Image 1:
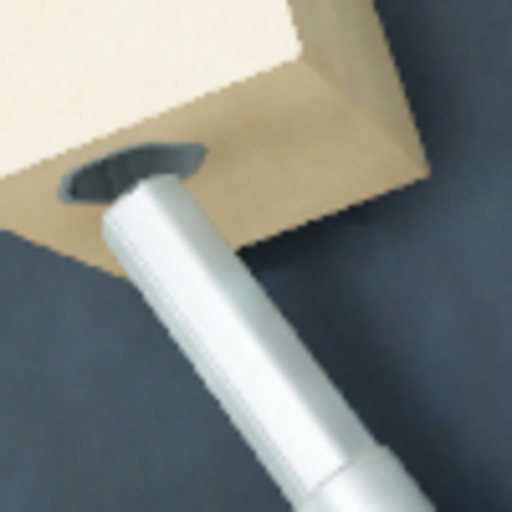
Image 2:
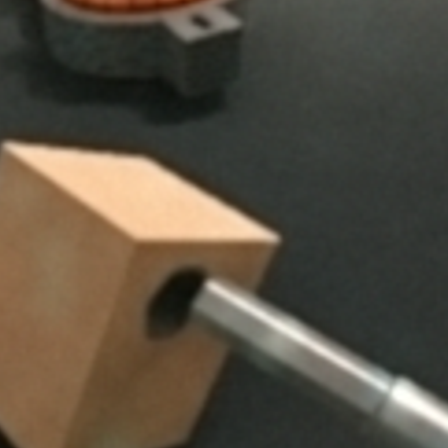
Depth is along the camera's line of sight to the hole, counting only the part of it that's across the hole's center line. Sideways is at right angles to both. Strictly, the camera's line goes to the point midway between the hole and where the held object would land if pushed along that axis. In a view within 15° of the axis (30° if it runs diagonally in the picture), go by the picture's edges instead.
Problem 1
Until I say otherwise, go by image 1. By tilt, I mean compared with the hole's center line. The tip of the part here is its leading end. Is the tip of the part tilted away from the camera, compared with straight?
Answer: Yes
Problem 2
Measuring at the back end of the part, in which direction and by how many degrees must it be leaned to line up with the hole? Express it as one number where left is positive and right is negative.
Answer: +20°
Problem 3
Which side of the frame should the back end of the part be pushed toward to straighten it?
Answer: Left
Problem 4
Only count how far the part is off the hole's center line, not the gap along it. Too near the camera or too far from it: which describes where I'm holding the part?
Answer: Too near the camera.
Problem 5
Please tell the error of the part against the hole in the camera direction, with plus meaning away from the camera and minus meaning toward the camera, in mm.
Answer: -4 mm
